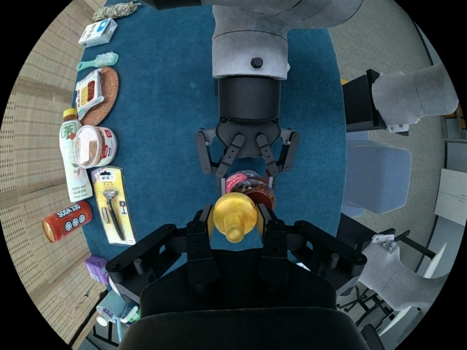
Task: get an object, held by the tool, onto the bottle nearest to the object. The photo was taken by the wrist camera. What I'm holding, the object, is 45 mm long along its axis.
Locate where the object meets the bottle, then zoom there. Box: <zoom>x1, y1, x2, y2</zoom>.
<zoom>200, 160, 330, 290</zoom>
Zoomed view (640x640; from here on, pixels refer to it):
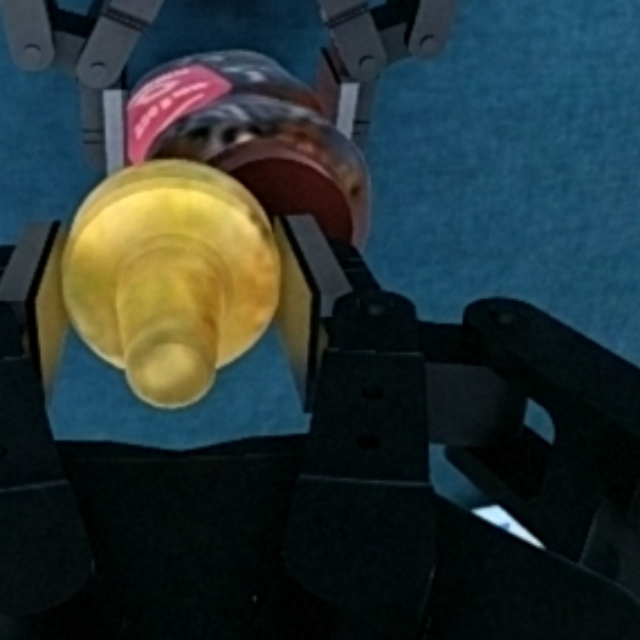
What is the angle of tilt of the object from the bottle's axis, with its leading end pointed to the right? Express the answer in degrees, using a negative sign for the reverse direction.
3
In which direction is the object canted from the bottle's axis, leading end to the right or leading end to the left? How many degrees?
right, 3°
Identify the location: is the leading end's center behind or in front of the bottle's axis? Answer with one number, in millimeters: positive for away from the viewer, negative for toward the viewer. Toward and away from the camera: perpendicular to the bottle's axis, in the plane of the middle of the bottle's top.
-9.0
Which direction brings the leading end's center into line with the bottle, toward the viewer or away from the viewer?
away
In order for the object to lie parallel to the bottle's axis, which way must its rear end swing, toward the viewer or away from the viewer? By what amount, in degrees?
away, 1°
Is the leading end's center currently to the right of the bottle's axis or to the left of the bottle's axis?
left
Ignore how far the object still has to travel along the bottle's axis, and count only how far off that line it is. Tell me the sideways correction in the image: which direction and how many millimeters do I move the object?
Right, 21.6 mm
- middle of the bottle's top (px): (273,238)
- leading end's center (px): (170,257)
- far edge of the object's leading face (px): (204,343)
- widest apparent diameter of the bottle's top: 166 px
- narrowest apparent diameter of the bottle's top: 149 px
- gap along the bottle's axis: 12.5 mm
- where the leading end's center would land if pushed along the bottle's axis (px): (166,236)
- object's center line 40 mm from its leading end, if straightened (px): (187,349)
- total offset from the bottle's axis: 23.4 mm
